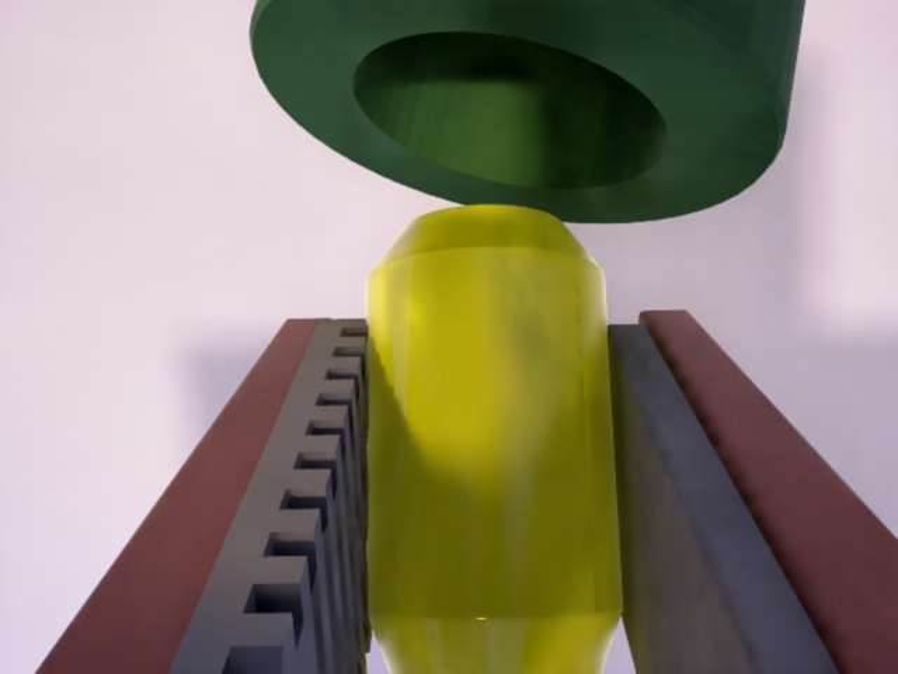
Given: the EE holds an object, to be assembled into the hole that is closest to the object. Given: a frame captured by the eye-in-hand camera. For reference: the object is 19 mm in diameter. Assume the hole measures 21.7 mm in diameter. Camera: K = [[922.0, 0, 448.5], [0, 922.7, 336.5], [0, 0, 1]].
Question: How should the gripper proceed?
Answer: Swing the object's tail end 14° left, pivoting on its leading end. Shift the object 11.8 mm toward the camera. Then slide it straight in.
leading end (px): [482, 231]
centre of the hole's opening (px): [507, 122]
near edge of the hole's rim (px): [525, 38]
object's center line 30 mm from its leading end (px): [496, 621]
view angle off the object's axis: 71°
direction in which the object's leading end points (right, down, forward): [-0.03, -0.97, 0.23]
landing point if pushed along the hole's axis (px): [492, 185]
